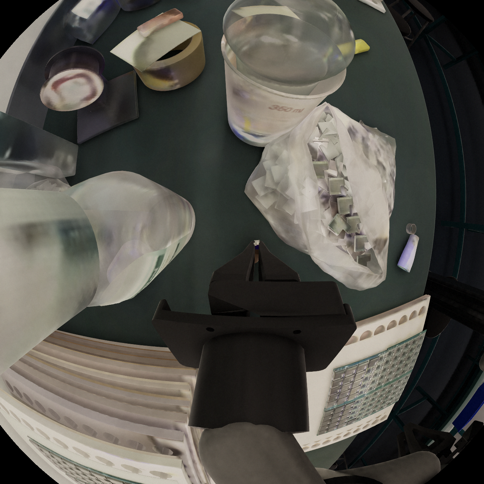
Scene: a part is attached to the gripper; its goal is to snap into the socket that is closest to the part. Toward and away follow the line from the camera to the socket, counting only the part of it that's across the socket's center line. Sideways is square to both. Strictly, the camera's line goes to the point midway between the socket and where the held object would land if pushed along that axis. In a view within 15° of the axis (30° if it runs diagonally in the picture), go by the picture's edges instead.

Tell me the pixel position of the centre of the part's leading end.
[256, 241]
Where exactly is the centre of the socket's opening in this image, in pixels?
[258, 247]
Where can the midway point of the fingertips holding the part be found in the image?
[256, 246]
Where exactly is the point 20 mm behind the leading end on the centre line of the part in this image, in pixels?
[256, 244]
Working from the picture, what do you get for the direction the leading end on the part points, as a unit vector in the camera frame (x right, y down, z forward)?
[0.08, -0.10, 0.99]
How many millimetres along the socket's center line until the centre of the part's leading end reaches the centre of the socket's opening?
Can't tell exactly from this far: probably 0 to 20 mm. A closer look would help.
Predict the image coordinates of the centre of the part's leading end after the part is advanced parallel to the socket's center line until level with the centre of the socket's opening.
[255, 244]
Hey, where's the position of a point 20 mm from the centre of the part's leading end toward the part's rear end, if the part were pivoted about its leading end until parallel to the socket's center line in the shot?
[260, 233]
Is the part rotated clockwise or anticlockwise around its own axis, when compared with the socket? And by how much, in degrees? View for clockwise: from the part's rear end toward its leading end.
Hard to tell from this view: probably between 22 degrees clockwise and 26 degrees anticlockwise. A closer look or another angle would help.
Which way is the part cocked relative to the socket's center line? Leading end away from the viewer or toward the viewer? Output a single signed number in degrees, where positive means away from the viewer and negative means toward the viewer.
28
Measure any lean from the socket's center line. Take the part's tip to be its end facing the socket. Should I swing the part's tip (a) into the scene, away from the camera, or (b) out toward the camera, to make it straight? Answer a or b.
b
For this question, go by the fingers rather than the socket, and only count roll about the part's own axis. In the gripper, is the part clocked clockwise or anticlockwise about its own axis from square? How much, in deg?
Hard to tell from this view: probably between 1 degree clockwise and 46 degrees anticlockwise. I'd look again from closer, or from another side.
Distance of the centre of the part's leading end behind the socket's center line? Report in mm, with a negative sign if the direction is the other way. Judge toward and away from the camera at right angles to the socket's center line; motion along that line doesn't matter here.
1.4
